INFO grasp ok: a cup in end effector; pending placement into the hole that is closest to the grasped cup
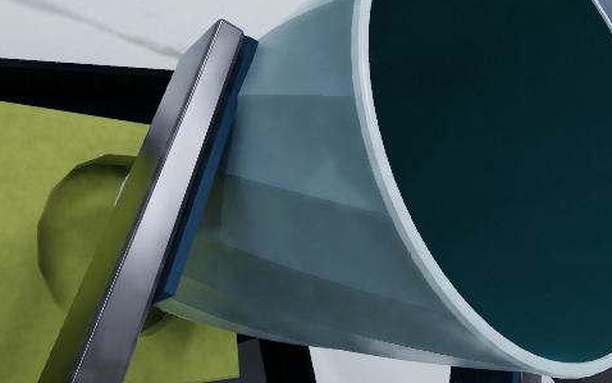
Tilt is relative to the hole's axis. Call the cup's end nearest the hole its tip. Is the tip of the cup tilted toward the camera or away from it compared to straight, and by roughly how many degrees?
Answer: Away from the camera, 7°

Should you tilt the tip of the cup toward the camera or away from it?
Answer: toward

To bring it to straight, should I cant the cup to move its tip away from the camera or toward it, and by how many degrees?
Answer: Tip toward the camera, 7°

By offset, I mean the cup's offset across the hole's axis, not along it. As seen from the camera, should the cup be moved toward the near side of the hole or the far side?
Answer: near

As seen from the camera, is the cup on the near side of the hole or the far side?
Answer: far
